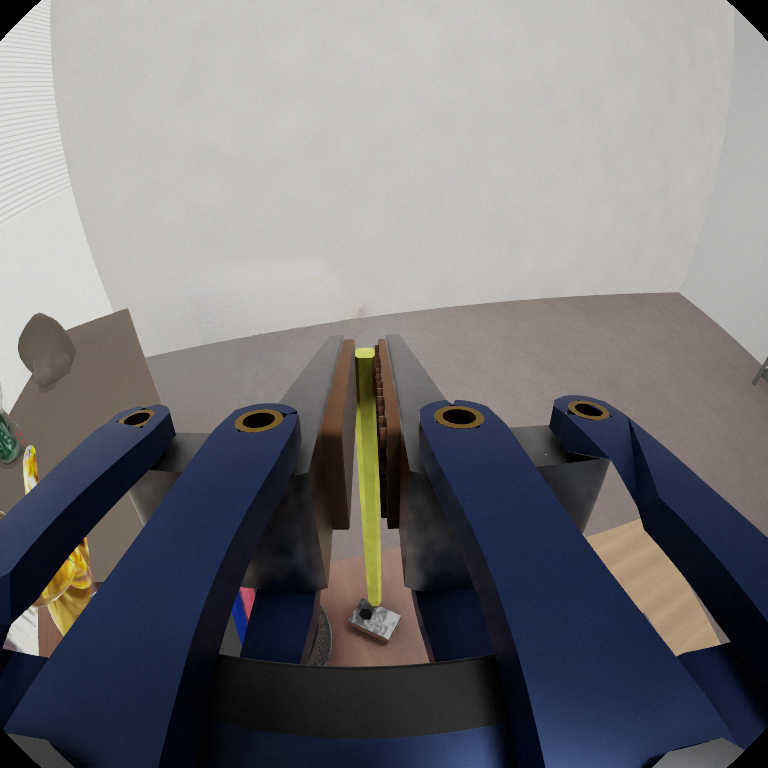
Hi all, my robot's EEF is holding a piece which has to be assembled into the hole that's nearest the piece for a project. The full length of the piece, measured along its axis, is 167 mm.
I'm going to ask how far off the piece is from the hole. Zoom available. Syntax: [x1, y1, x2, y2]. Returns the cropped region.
[330, 570, 430, 670]
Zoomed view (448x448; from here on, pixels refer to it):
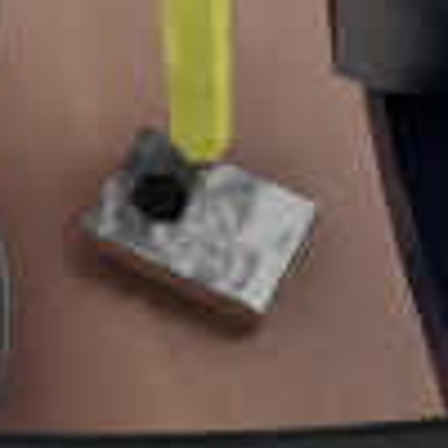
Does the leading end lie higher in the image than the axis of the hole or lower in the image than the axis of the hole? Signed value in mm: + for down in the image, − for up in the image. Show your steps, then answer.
Leading end at (203, 173), hole at (160, 198)
Gap along the axis ≈ 4.6 mm
Pushed straight in, it lands at (204, 179)
Its miss has a component of 19.1 px up in the image
Scale that way ≈ 6.72 px/mm
Offset = 19.1 / 6.72 = 2.8 mm
=> -2.8
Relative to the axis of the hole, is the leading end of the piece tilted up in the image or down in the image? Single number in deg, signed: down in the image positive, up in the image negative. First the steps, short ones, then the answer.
Leading end at (203, 173)
30 mm back along its center line: (198, 80)
If it were straight, that would be at (197, 127)
The difference has a component of 48.6 px up in the image
At about 7.73 px/mm, that's 48.6 / 7.73 = 6.3 mm
Its back end leans asin(6.3 / 30) = 12° that way, so its leading end points down in the image
=> 12
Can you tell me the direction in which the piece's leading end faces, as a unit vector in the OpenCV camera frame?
[0.00, 0.86, 0.51]
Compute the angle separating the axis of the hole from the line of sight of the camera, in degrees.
11
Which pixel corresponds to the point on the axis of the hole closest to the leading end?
(158, 192)
